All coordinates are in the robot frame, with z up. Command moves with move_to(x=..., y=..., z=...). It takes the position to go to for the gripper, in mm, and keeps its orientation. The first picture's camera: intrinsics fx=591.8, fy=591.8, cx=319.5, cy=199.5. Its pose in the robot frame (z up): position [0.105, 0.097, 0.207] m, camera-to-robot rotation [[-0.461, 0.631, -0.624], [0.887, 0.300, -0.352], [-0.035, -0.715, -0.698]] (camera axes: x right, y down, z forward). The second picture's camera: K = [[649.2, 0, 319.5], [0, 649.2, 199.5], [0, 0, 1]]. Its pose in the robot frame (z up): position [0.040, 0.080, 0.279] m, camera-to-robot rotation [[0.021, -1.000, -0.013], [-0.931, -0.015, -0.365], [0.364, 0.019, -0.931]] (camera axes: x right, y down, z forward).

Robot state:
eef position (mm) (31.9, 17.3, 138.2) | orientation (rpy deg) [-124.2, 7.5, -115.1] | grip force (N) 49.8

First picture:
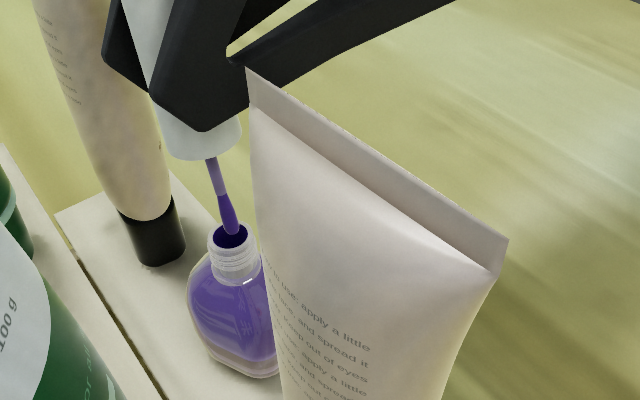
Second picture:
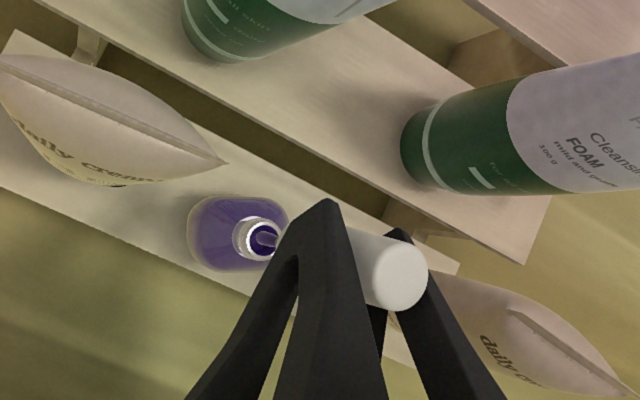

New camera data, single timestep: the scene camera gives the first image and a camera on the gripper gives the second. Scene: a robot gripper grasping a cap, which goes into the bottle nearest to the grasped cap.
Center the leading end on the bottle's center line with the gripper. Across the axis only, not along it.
move_to(x=30.6, y=14.8, z=138.2)

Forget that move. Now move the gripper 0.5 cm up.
move_to(x=31.9, y=17.3, z=143.2)
